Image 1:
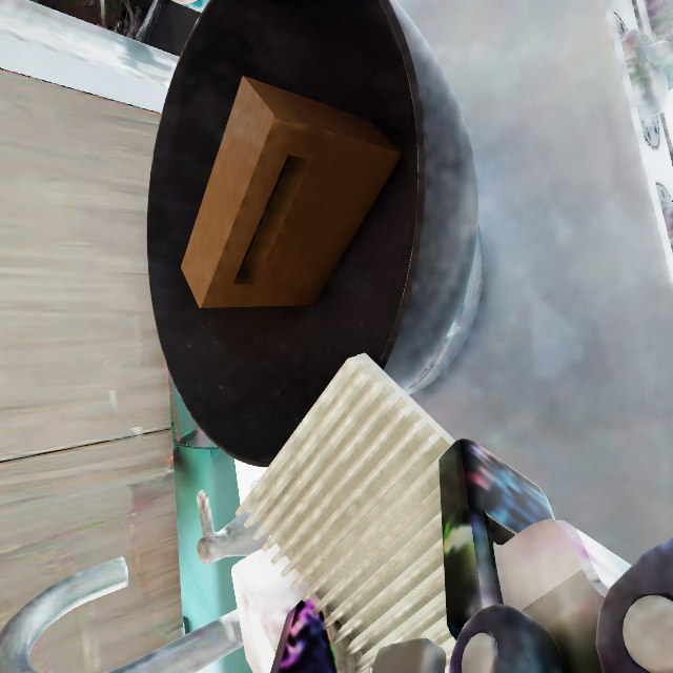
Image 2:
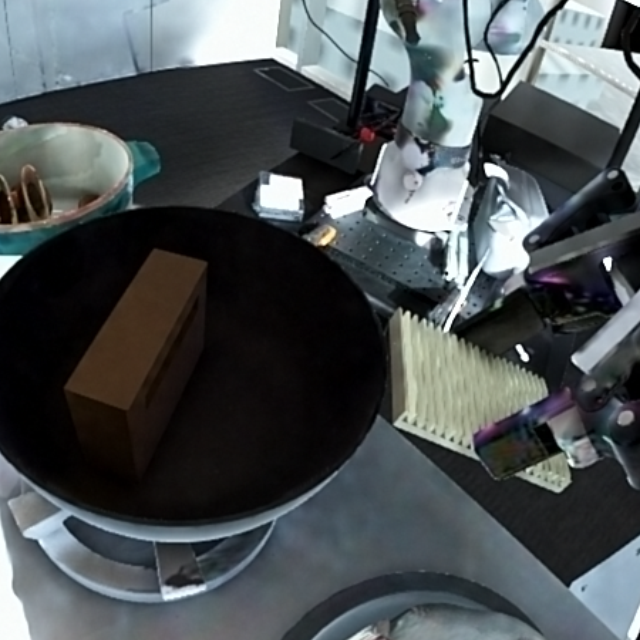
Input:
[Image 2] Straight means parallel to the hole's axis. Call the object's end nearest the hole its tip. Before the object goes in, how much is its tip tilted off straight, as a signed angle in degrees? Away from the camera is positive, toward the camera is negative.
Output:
-13°

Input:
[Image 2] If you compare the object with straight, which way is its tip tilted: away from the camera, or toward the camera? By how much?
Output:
Toward the camera, 13 degrees

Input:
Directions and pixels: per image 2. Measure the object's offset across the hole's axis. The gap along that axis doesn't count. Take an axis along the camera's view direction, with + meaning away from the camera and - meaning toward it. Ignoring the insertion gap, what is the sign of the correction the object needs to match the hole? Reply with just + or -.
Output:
+

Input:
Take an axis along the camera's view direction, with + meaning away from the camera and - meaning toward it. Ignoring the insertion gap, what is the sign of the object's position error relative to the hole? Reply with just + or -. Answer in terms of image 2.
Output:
-

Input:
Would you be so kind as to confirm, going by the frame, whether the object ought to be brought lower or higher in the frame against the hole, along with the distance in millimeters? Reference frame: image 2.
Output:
Lower, 20.4 mm

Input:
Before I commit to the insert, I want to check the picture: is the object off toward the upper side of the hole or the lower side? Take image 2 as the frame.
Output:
It's off toward the upper side in the picture.

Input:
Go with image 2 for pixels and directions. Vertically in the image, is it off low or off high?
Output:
High

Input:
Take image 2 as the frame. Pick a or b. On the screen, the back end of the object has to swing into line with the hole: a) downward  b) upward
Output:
b

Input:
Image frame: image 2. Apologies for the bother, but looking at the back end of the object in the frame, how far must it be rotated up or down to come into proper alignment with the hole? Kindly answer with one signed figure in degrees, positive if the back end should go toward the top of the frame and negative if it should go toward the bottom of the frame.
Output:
+6°

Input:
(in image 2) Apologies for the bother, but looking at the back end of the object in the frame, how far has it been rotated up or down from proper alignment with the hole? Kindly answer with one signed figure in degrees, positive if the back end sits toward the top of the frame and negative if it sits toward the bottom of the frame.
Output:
-6°
